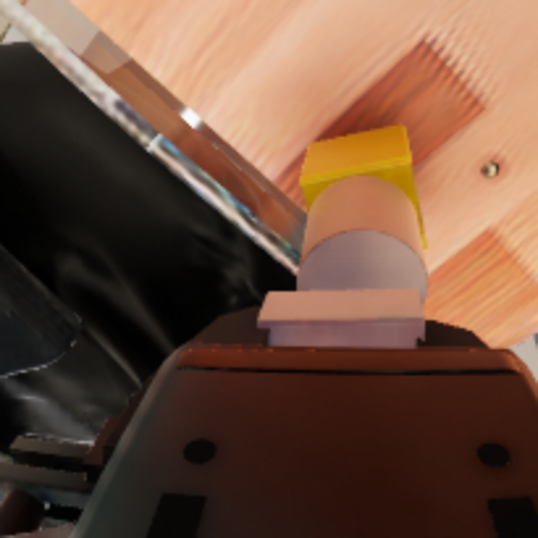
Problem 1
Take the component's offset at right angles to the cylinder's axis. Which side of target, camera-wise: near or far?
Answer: Far.

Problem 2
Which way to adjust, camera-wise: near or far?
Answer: Near.

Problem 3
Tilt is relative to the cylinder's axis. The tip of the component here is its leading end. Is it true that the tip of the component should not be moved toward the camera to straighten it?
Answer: No

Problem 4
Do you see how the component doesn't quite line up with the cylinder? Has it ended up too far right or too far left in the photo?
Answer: It's ended up too far left.

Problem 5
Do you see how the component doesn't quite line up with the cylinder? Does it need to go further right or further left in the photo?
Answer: It needs to go further right.

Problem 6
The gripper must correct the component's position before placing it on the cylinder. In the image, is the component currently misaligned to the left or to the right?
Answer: To the left
